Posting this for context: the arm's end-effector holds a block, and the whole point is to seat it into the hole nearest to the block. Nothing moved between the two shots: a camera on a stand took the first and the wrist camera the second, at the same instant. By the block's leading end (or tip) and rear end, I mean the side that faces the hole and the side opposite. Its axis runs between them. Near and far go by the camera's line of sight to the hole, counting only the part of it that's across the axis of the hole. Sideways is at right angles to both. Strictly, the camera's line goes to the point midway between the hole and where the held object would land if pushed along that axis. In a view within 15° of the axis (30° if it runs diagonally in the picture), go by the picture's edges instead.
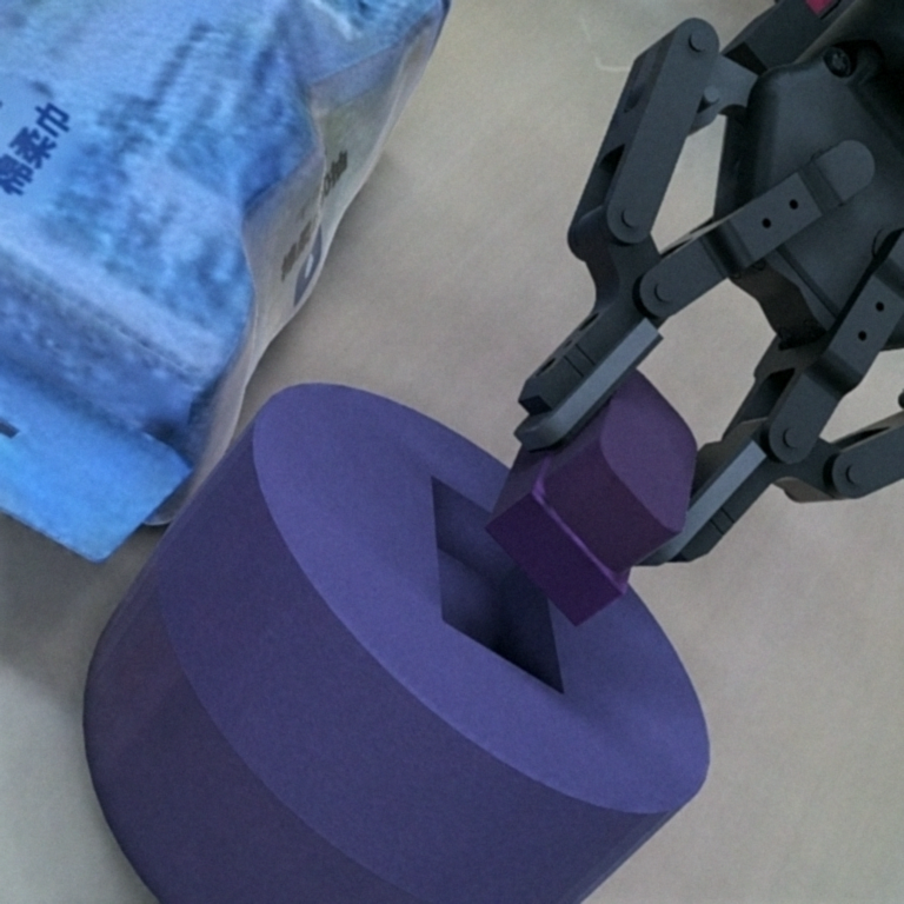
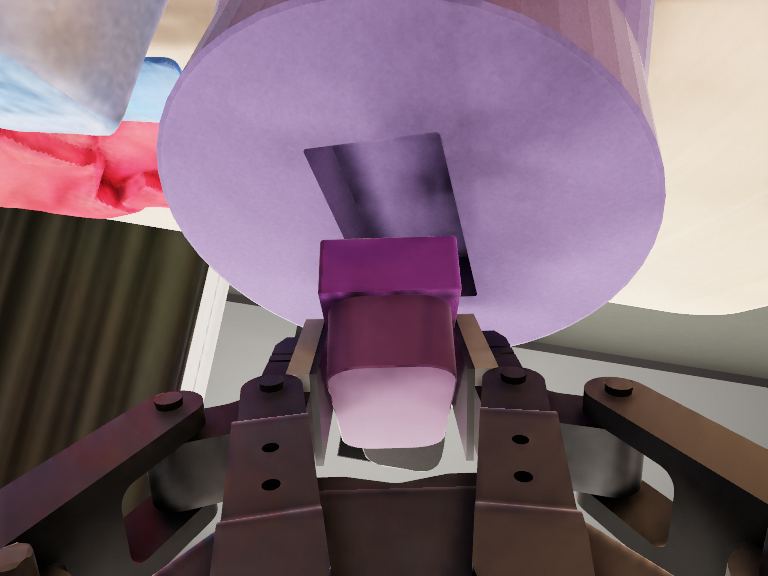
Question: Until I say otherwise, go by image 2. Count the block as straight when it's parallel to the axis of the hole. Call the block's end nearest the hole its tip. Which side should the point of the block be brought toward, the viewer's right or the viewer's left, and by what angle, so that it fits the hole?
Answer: The viewer's right, 10°

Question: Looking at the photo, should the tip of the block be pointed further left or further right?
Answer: It should be pointed further right.

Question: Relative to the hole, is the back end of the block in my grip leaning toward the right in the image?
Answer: Yes

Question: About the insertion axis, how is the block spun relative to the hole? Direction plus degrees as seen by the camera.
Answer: CW 14°

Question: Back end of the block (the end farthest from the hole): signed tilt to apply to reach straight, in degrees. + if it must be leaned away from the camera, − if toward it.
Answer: -5°

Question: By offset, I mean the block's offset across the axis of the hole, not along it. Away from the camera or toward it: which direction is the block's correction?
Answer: Toward the camera.
